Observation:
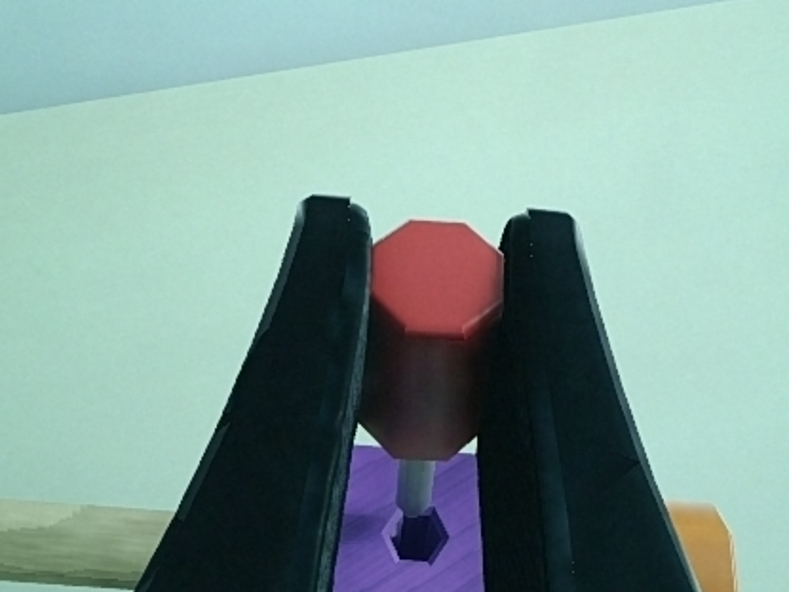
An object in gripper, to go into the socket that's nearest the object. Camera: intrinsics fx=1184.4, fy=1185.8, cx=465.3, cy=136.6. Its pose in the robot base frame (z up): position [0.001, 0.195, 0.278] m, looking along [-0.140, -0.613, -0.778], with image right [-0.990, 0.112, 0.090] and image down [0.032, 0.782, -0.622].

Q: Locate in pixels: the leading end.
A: [411, 509]
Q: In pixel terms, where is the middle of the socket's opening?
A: [415, 534]
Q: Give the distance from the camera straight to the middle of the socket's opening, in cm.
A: 15.0 cm
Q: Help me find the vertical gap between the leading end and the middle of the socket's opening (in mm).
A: 3.1 mm
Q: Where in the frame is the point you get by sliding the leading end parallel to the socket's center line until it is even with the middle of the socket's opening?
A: [410, 519]
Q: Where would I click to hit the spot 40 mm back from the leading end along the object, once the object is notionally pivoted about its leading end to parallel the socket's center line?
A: [435, 346]
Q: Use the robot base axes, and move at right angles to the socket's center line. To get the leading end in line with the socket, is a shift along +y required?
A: yes
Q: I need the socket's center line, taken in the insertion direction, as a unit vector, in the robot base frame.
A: [0.00, 0.00, -1.00]
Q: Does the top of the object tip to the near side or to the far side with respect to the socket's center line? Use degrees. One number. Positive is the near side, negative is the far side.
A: -4
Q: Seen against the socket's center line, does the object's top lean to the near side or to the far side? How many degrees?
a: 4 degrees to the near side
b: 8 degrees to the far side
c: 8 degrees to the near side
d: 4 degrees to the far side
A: d
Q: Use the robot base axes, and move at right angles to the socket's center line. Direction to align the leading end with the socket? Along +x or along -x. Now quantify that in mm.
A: -x, 0.4 mm
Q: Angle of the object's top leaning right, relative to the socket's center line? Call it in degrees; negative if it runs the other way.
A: -1
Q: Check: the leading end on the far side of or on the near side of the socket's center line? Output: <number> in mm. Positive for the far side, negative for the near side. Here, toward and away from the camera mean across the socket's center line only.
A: 1.7
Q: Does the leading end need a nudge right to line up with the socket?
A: yes
